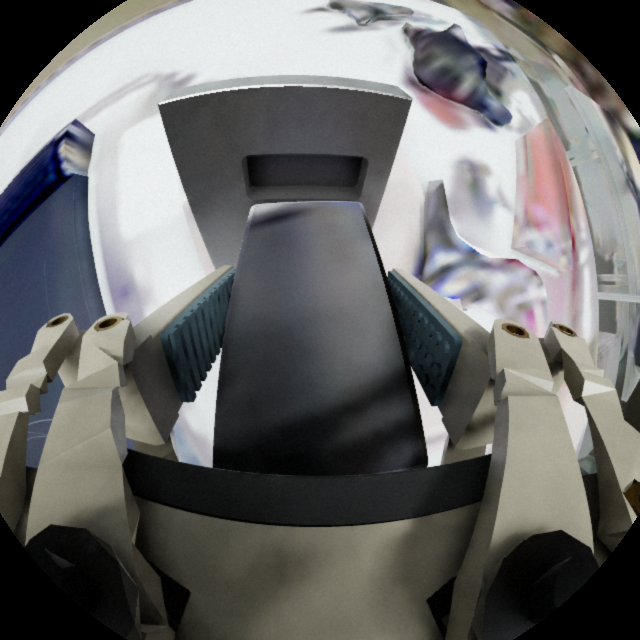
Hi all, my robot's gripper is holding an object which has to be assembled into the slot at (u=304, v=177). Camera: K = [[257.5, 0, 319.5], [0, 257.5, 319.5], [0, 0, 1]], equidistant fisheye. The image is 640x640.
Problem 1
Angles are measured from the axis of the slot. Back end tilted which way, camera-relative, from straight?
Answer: Toward the camera.
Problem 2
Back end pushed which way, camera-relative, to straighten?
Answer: Away from the camera.
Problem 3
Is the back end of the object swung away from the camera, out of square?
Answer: No
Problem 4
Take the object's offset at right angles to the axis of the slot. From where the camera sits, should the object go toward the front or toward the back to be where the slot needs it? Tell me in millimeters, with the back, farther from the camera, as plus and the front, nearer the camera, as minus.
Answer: -23.2 mm
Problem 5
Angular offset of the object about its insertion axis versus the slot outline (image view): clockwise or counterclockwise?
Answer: counterclockwise
